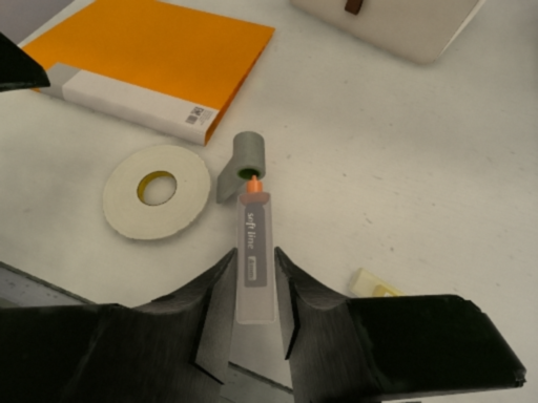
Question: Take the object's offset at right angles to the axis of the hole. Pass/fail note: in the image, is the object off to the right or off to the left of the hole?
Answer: Off to the right
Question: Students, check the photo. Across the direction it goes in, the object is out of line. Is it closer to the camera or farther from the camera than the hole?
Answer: Closer
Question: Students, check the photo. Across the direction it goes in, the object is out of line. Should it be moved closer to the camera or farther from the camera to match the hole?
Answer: Farther
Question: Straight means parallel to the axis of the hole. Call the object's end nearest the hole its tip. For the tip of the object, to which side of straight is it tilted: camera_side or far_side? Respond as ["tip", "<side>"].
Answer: ["tip", "camera_side"]
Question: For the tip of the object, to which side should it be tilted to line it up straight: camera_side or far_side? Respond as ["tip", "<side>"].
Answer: ["tip", "far_side"]
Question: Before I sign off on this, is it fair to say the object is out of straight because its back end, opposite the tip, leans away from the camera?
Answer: Yes
